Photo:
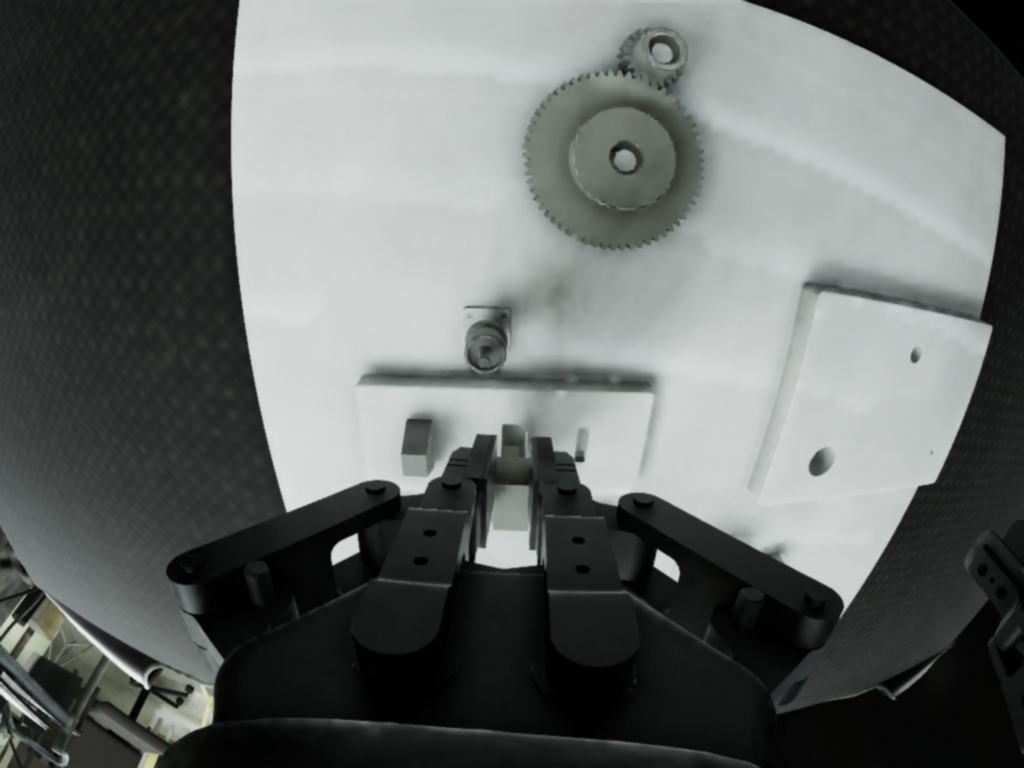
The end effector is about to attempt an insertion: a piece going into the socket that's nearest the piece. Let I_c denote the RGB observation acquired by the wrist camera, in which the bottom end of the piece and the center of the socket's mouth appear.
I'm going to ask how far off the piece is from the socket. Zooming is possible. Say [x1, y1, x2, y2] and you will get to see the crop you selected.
[440, 380, 570, 510]
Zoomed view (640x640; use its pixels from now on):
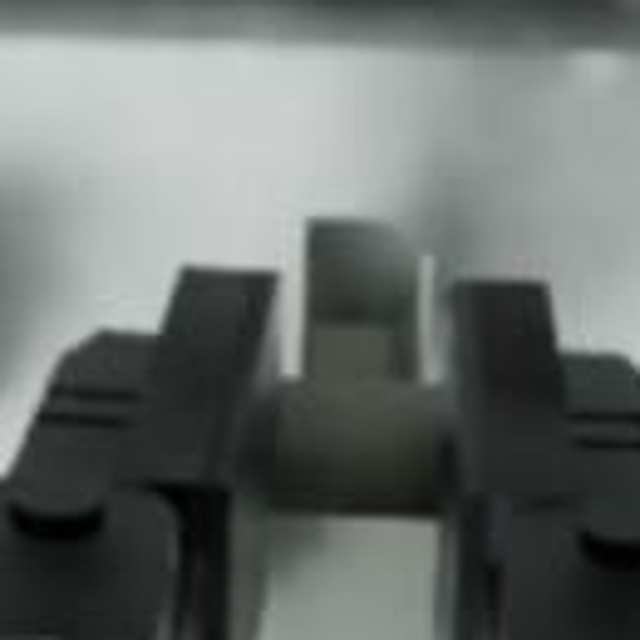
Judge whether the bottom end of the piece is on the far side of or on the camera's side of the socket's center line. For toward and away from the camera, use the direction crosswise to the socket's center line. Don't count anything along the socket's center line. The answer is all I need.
Far side
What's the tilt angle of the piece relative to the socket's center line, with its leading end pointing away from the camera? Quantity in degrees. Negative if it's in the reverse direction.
-2
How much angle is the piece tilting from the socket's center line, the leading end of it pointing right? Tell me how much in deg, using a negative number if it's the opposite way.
3
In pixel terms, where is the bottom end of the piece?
[363, 413]
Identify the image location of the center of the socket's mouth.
[366, 320]
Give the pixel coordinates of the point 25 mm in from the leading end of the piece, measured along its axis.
[350, 624]
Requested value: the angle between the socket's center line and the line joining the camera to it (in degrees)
32°
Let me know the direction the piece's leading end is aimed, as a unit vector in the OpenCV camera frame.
[0.04, -0.44, 0.90]
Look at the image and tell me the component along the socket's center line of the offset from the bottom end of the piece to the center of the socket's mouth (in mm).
8.5 mm
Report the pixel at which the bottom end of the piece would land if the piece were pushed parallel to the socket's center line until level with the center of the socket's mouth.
[360, 354]
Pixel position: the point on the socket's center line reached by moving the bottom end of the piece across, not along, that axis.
[368, 378]
